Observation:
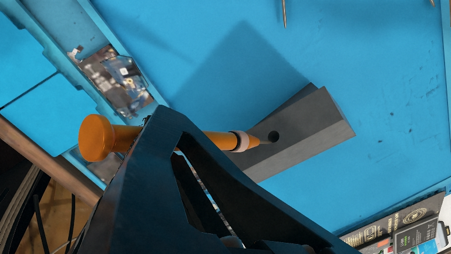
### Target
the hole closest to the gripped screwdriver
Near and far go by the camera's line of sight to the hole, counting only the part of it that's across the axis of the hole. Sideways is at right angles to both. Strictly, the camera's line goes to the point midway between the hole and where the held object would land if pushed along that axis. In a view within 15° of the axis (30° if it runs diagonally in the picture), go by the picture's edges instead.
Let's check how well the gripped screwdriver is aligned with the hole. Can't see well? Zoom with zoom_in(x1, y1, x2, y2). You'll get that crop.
zoom_in(200, 100, 300, 200)
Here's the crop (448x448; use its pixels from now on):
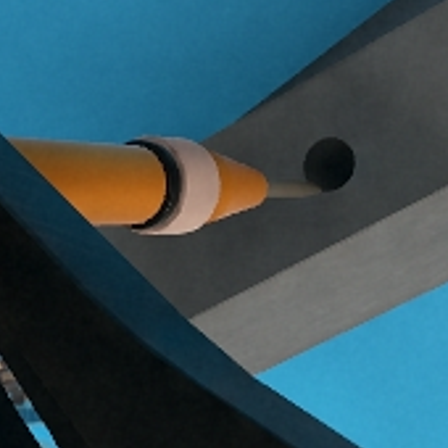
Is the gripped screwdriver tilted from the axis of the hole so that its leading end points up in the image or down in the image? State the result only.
Up
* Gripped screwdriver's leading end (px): (319,189)
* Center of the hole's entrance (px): (329,164)
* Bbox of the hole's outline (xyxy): [303, 137, 354, 191]
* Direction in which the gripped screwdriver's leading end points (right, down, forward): [0.58, 0.05, 0.82]
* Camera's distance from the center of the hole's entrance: 17.3 cm
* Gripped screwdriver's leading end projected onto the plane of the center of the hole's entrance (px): (324,191)
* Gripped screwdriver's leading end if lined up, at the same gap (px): (323,161)
